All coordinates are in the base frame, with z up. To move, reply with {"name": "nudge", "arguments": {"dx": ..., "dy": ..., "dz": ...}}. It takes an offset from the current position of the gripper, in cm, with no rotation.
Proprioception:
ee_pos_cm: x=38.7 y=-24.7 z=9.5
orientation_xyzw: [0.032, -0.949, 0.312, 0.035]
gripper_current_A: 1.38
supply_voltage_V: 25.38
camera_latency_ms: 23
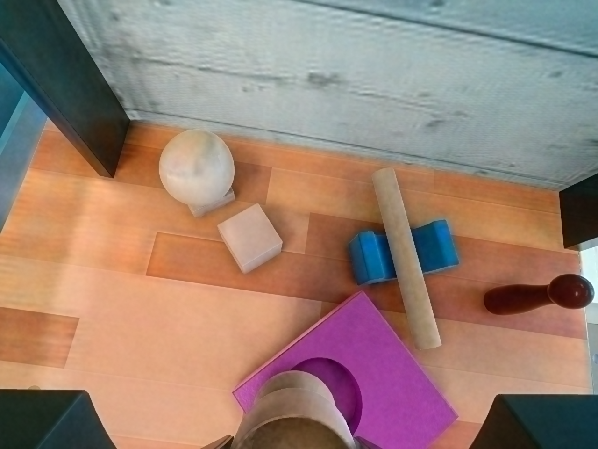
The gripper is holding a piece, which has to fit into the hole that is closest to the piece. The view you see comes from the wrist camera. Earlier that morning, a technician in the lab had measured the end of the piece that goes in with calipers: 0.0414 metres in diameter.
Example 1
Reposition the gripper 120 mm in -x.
{"name": "nudge", "arguments": {"dx": -12.0, "dy": 0.0, "dz": 0.0}}
